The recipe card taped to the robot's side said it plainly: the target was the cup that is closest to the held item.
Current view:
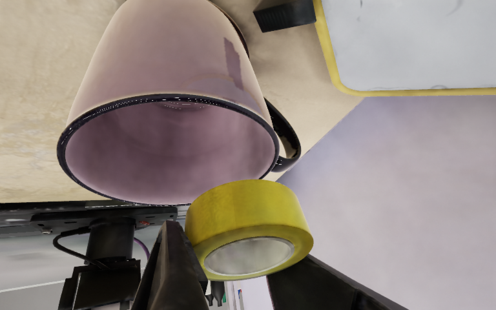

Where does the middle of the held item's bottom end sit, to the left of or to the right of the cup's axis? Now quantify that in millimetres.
right, 23.0 mm
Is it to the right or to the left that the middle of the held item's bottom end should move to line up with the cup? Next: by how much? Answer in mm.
left, 23.0 mm
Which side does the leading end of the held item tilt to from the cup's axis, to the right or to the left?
right
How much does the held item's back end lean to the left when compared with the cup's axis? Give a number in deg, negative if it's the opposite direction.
+3
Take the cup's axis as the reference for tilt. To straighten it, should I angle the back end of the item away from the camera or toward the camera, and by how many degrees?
Away from the camera, 15 degrees
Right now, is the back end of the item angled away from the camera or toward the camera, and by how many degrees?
Toward the camera, 15 degrees
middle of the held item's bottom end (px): [243, 215]
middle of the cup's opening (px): [185, 169]
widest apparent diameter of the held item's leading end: 113 px
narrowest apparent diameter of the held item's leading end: 61 px
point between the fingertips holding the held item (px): [236, 226]
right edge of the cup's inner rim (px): [272, 159]
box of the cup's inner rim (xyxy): [66, 101, 274, 202]
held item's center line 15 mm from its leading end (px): [249, 251]
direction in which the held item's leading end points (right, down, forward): [-0.15, -0.67, 0.72]
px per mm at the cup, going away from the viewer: 1.1
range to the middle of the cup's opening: 10.0 cm
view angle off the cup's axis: 61 degrees
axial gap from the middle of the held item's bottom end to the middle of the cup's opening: 25.4 mm
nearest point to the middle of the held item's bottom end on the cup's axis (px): [187, 224]
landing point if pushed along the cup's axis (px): [234, 163]
